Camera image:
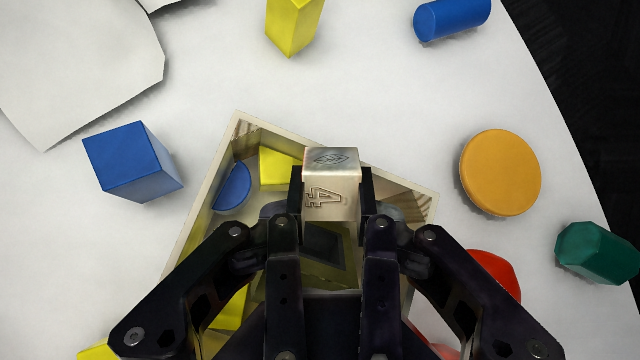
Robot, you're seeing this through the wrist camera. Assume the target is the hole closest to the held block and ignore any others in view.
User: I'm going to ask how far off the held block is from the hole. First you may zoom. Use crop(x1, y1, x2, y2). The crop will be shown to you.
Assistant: crop(230, 130, 400, 300)
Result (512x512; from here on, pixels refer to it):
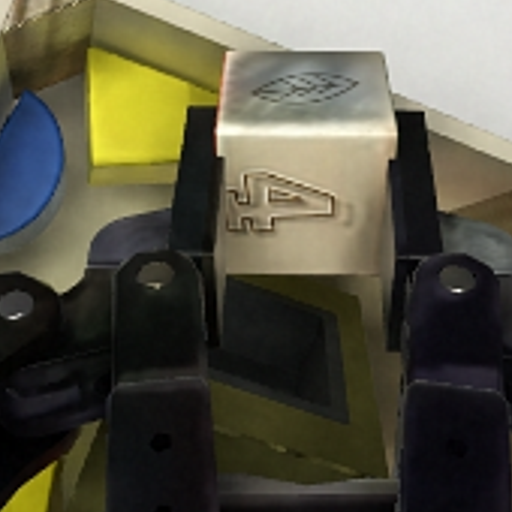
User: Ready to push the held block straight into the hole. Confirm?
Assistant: No. Swing the held block's rear end 18° right and 15° farther from the camera, pivoting on its leading end. Shift the held block 1 mm farther from the camera. Then guide it straight in.
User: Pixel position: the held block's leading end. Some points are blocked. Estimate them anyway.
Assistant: x=301, y=227
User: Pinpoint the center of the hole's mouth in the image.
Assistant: x=251, y=333
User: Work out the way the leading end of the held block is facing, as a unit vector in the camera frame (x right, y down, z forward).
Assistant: [0.00, 0.85, 0.52]
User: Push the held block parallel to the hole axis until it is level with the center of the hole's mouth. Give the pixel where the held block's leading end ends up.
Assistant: x=251, y=337
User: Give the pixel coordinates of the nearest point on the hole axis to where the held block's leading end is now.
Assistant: x=300, y=223
